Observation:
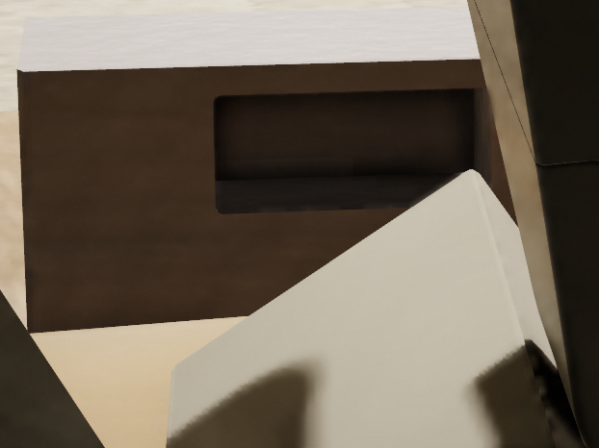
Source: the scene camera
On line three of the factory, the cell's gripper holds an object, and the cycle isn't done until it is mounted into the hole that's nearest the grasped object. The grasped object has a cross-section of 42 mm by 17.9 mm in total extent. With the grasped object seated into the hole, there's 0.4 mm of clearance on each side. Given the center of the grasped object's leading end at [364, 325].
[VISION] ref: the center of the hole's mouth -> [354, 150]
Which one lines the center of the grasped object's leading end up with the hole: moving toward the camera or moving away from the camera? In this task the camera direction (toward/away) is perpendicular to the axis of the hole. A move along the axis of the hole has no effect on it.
away
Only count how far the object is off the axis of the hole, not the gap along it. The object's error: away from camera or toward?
Toward the camera.
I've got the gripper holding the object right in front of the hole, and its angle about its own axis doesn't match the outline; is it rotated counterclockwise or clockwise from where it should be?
It's rotated 34.4° counterclockwise from where it should be.
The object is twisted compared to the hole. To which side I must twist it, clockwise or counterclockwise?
Clockwise
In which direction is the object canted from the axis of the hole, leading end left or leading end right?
right
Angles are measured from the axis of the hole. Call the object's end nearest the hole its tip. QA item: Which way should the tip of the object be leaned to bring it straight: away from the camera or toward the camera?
The tip should be leaned 1.6° away from the camera.
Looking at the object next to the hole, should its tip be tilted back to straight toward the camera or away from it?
Its tip should be tilted back away from the camera.
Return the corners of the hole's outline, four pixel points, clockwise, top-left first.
[213, 95], [492, 87], [491, 204], [215, 214]
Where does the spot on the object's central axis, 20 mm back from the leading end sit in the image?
[373, 394]
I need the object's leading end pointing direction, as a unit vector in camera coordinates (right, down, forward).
[-0.08, -0.27, 0.96]
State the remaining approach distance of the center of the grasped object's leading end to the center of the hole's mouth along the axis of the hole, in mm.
97.4 mm
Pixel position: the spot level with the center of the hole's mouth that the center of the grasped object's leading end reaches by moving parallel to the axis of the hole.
[300, 119]
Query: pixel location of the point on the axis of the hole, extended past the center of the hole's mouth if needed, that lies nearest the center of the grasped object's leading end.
[435, 365]
